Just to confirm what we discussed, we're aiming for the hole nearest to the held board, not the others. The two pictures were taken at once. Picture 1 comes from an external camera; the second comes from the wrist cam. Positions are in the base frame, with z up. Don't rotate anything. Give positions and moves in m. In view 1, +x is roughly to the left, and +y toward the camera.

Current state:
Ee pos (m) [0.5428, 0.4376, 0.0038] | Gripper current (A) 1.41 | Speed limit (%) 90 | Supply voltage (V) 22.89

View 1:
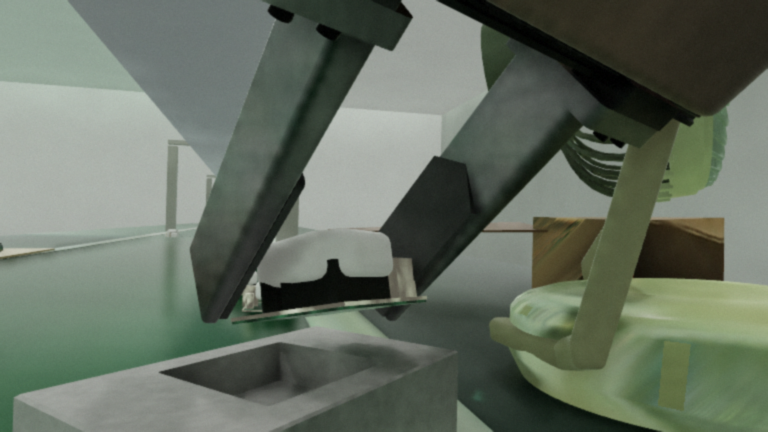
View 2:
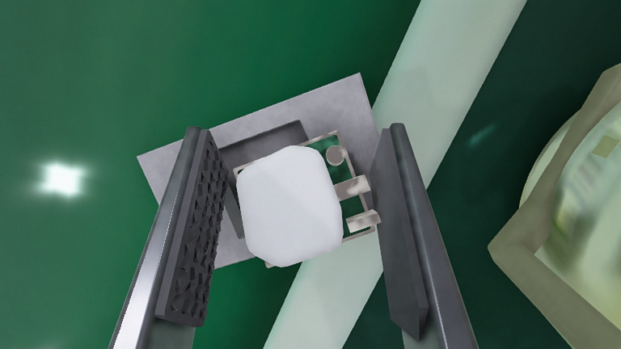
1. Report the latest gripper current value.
1.41 A
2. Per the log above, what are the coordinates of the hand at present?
[0.5428, 0.4376, 0.0038]
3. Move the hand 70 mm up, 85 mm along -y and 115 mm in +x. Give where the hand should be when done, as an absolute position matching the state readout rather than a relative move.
[0.6578, 0.3526, 0.0738]
